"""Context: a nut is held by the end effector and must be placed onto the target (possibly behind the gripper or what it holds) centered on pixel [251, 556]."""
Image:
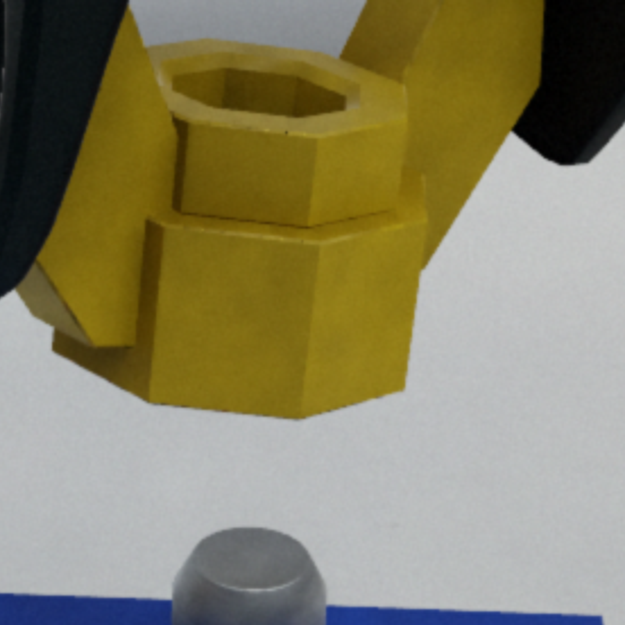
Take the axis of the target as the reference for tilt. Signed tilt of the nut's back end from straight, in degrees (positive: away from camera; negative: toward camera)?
+7°
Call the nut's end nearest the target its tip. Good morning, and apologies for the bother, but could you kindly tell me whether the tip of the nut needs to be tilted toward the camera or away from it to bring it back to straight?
Away
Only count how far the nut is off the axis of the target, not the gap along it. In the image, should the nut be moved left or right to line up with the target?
Right
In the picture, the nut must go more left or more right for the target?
More right
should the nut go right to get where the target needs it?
yes
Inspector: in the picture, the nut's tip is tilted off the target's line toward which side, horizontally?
Left
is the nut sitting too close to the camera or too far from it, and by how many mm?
too far from the camera, 1 mm
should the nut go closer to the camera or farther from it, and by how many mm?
closer to the camera, 1 mm
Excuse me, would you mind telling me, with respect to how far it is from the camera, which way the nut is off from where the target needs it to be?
Too far from the camera
